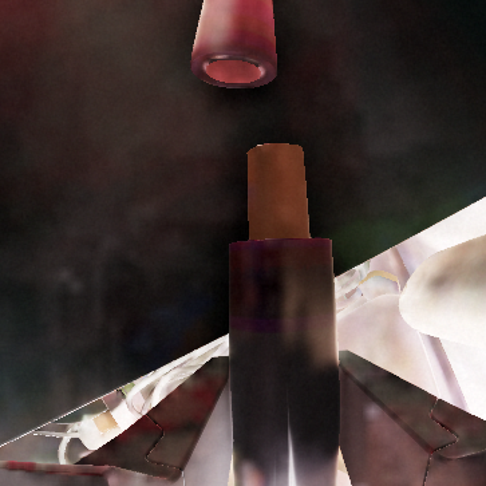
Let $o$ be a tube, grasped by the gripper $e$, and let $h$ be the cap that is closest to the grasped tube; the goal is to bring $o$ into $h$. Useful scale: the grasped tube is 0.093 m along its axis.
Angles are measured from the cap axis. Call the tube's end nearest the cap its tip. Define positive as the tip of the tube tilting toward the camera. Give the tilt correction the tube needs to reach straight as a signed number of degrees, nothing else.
-5
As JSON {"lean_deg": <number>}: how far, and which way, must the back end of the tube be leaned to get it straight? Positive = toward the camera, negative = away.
{"lean_deg": 5}
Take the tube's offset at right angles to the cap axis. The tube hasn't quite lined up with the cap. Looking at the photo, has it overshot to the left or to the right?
It has overshot to the right.
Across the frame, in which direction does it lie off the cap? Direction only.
right
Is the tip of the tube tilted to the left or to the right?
The tip is tilted to the left.
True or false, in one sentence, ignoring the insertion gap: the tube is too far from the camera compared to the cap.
False, it is not too far from the camera.
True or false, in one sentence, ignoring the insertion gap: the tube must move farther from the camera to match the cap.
True, it must move farther from the camera.
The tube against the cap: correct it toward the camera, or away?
away
